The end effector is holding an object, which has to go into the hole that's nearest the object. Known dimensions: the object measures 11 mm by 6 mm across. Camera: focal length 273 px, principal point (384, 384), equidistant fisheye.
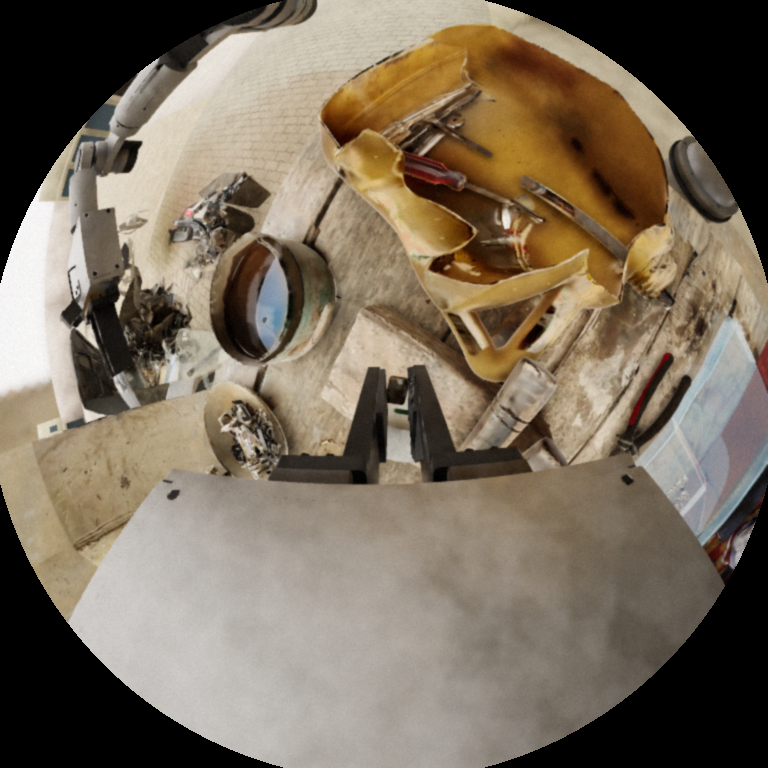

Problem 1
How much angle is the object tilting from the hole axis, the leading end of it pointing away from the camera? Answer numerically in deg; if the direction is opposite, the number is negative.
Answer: 11
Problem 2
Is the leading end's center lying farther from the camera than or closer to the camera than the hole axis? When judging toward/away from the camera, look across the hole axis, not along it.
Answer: Closer
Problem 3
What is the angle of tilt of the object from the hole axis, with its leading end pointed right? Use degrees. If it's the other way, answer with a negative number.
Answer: -2
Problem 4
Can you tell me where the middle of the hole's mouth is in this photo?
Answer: (404, 411)
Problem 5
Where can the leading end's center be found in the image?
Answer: (394, 402)
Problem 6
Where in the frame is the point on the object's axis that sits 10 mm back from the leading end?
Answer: (397, 387)
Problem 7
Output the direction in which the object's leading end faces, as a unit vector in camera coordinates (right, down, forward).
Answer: [-0.16, 0.87, 0.47]
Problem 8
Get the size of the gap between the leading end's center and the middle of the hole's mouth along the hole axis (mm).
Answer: 12
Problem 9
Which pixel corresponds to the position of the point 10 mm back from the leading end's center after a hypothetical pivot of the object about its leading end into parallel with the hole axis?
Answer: (397, 386)
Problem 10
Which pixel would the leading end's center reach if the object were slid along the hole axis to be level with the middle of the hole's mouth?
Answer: (390, 421)
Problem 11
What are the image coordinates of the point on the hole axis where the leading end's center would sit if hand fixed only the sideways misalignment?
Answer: (407, 394)
